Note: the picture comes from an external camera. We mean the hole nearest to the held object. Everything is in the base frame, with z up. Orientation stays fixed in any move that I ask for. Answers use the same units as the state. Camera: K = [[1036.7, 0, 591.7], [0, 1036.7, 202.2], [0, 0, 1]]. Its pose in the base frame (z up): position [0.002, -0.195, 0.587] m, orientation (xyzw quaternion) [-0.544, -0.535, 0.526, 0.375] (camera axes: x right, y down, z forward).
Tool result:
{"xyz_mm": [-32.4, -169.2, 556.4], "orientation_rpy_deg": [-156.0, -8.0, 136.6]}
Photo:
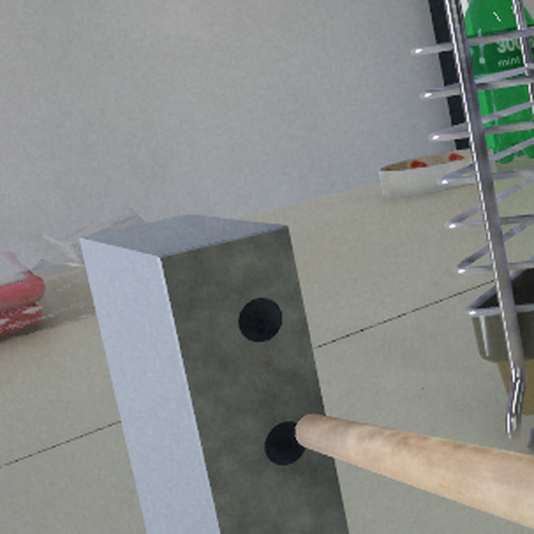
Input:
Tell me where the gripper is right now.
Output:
[-32.4, -169.2, 556.4]
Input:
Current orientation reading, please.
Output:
[-156.0, -8.0, 136.6]
